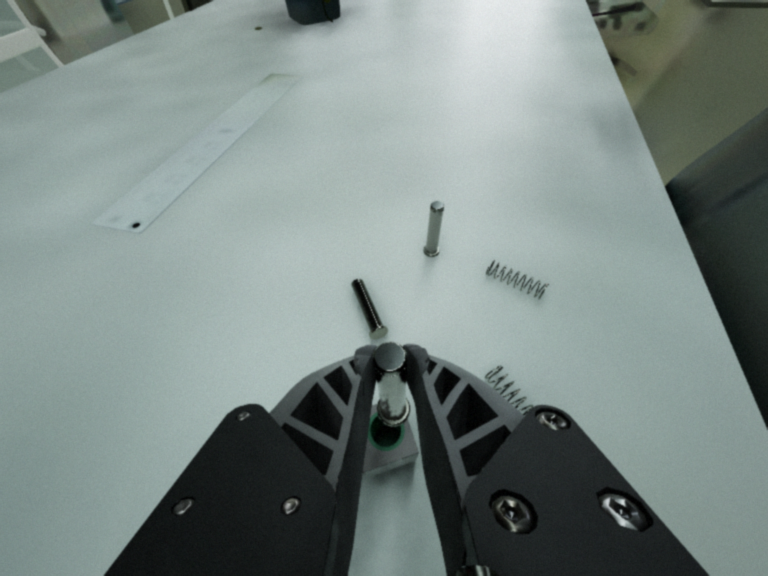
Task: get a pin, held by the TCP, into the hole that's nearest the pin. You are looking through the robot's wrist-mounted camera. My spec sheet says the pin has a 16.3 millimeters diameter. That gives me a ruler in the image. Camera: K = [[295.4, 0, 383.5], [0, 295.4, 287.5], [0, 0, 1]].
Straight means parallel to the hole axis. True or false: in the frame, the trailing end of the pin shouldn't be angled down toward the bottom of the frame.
False
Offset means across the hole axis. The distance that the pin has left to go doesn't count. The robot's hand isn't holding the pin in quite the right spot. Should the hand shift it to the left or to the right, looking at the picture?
It should shift it to the left.
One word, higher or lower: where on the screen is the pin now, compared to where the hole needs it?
higher
